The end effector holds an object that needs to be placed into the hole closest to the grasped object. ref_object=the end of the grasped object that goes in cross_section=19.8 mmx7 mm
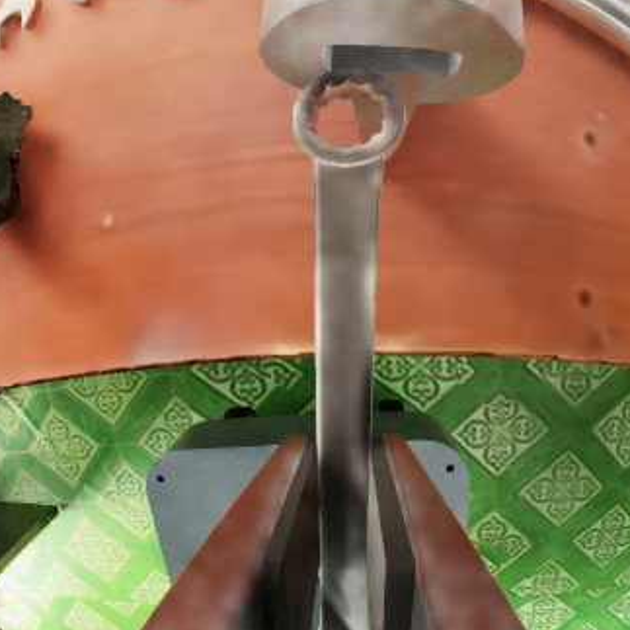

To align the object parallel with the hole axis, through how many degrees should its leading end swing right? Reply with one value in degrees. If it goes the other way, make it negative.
0
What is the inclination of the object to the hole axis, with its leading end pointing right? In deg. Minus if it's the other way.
0
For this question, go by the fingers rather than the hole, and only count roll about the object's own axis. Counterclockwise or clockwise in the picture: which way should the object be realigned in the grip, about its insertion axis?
clockwise
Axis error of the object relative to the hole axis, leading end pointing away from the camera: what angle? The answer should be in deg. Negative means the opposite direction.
-1
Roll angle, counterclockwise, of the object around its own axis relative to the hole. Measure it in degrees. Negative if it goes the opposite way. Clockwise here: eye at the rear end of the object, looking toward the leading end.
6
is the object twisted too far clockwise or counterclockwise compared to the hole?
counterclockwise
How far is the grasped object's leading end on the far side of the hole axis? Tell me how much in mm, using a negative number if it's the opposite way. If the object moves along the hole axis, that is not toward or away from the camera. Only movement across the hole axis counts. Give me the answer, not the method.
2.4
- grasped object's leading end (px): (350, 73)
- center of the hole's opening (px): (391, 60)
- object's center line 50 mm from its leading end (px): (344, 332)
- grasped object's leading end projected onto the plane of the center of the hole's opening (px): (351, 64)
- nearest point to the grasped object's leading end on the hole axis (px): (391, 69)
